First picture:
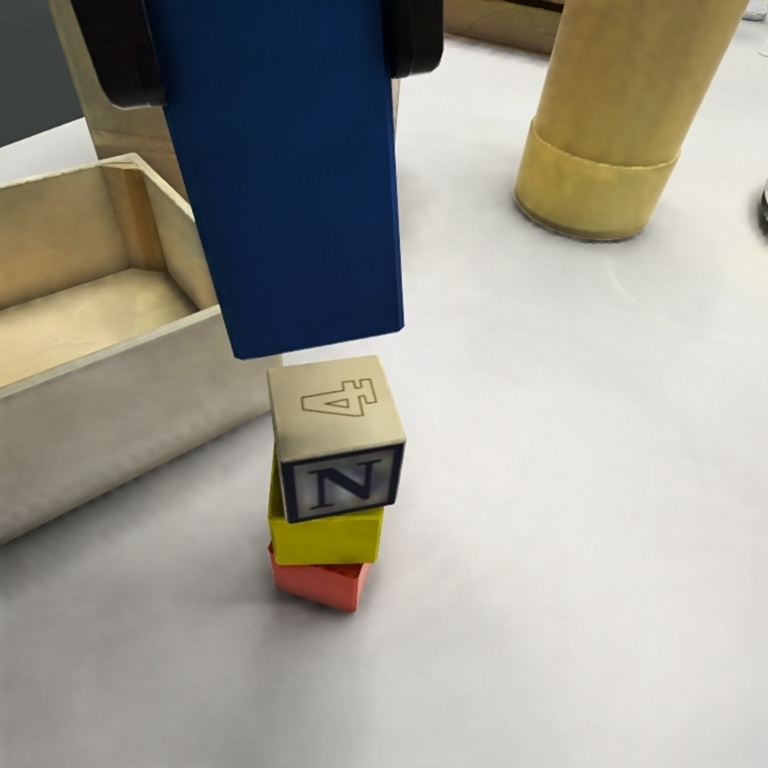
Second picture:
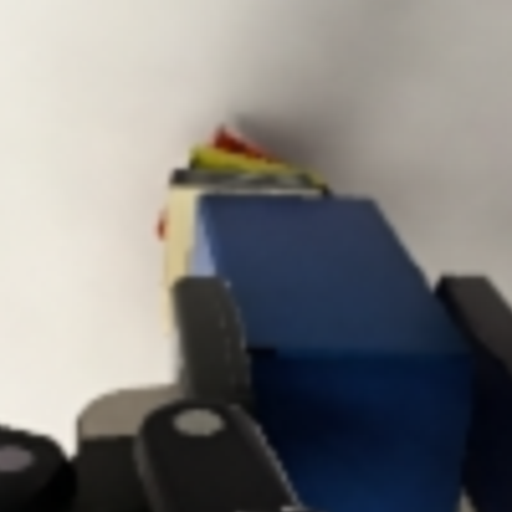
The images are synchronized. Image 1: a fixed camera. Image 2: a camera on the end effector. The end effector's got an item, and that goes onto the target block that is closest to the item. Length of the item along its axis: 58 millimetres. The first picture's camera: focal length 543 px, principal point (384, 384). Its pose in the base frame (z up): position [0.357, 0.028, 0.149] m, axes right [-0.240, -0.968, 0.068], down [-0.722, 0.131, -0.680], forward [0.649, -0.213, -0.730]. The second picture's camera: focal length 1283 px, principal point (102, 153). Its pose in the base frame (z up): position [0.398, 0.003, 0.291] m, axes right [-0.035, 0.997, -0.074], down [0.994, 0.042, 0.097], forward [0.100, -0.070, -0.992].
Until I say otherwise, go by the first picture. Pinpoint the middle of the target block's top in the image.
(333, 401)
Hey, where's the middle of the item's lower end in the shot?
(313, 308)
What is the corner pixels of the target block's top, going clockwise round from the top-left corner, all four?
(264, 365), (378, 351), (409, 441), (277, 462)
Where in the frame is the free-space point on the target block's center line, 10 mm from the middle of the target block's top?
(333, 372)
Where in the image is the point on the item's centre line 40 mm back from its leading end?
(272, 65)
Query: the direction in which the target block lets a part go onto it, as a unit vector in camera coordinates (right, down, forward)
[-0.07, 0.68, 0.73]
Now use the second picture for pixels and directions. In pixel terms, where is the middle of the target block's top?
(242, 264)
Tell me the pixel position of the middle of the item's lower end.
(278, 277)
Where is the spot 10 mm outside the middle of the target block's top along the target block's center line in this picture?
(244, 274)
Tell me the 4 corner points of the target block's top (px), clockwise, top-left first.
(167, 182), (325, 189), (317, 345), (160, 337)
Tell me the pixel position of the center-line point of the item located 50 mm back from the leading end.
(335, 429)
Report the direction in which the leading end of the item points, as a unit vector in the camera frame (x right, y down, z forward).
[-0.01, -0.29, 0.96]
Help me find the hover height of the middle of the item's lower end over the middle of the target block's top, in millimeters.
33 mm
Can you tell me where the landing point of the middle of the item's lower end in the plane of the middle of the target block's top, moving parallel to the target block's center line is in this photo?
(267, 243)
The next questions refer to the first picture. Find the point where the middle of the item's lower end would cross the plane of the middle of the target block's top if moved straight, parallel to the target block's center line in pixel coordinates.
(317, 417)
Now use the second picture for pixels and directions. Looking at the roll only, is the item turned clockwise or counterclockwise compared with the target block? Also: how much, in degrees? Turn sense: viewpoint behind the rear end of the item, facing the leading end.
clockwise, 1°
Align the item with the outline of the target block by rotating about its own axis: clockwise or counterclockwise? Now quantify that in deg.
counterclockwise, 1°
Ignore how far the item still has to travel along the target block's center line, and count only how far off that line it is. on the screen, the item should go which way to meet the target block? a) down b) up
a
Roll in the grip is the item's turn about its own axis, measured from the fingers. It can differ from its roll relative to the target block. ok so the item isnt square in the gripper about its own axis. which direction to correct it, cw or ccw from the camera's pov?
ccw
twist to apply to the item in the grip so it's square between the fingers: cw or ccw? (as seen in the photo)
ccw
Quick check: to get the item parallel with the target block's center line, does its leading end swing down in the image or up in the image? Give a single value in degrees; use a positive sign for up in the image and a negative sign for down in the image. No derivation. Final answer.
-11
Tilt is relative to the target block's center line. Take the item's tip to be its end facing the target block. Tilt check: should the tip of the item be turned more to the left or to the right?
right
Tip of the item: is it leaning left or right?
Left.
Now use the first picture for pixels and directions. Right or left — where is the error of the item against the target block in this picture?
Left
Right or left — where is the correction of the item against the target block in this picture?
Right
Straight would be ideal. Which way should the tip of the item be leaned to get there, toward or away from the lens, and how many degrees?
Away from the lens, 10°
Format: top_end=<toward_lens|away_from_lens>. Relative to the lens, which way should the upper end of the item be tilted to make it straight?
top_end=toward_lens
